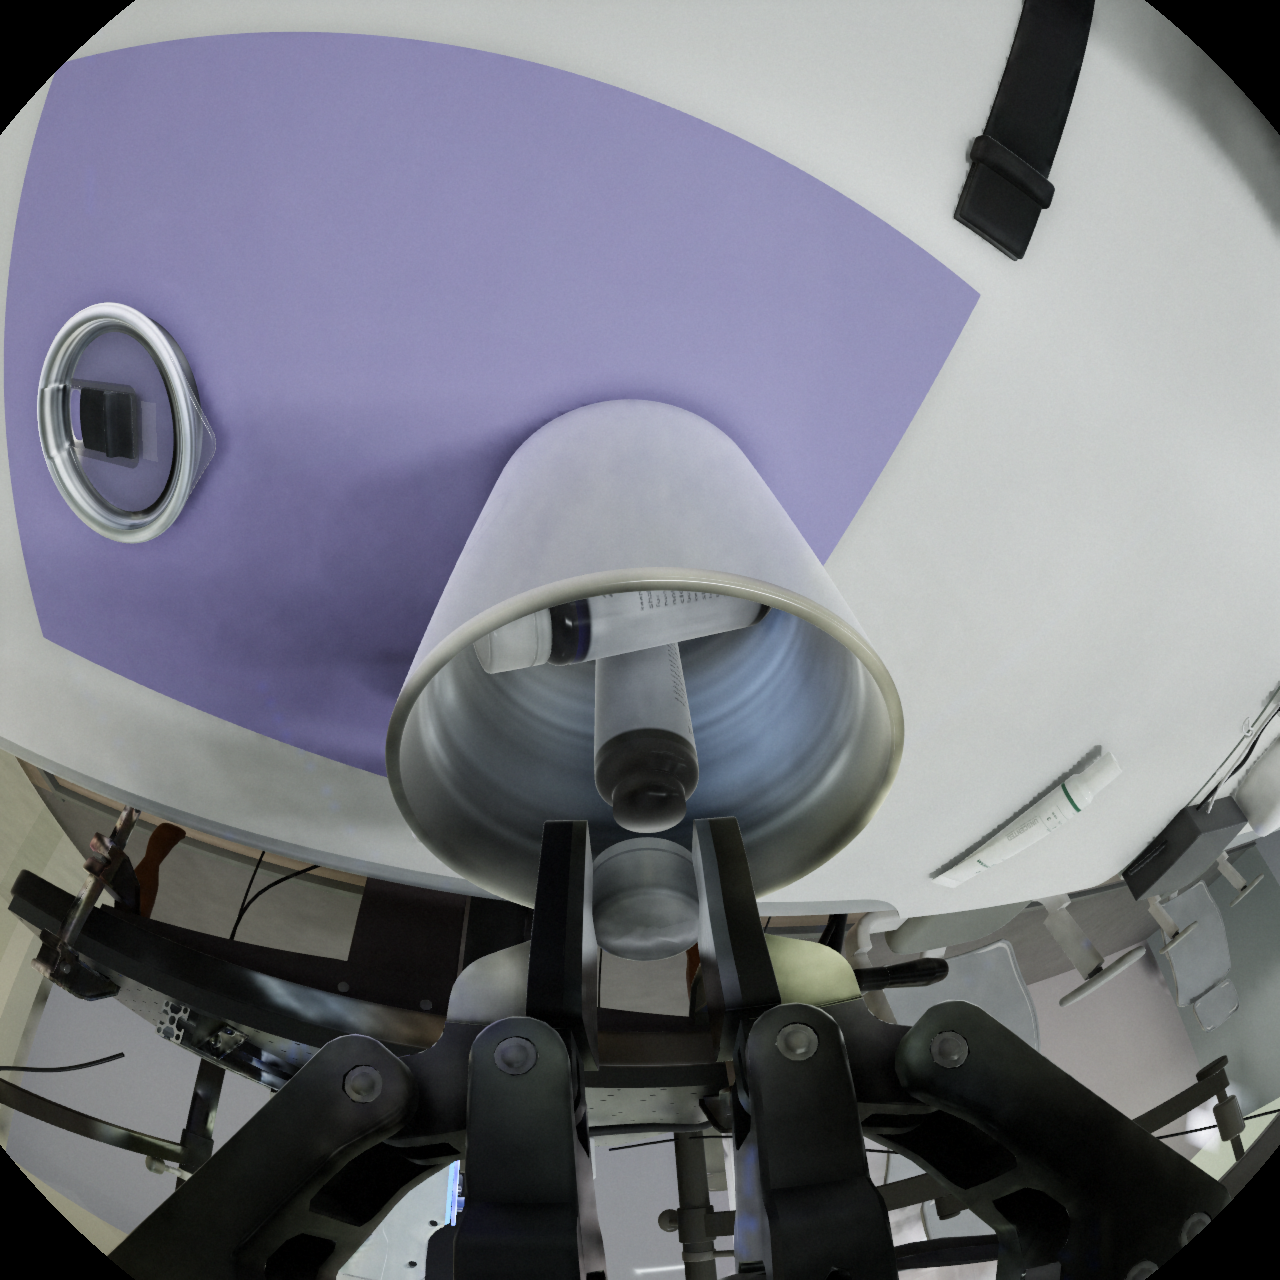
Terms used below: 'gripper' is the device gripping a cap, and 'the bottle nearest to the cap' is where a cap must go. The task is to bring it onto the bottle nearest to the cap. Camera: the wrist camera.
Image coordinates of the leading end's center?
(644, 876)

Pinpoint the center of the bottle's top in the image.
(649, 812)

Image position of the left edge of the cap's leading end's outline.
(589, 880)

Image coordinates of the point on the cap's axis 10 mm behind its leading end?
(647, 914)

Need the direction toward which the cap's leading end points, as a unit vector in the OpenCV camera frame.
[-0.04, -0.35, 0.93]

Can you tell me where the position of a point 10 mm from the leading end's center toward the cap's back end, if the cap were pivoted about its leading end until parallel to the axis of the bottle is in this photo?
(647, 922)

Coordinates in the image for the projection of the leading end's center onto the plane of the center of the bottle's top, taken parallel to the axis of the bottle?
(639, 805)

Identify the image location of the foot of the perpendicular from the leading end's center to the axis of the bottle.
(655, 883)

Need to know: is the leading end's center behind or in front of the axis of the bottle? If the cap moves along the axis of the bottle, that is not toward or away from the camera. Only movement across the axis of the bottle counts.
In front

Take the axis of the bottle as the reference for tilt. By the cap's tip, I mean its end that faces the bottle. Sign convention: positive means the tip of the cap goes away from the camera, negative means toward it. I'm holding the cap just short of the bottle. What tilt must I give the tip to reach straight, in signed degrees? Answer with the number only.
-15

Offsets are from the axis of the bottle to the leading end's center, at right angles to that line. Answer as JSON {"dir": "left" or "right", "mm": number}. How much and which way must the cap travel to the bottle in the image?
{"dir": "right", "mm": 2}

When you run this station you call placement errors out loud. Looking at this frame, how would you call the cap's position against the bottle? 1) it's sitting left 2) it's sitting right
1

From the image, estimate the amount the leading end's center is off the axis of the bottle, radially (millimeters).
3
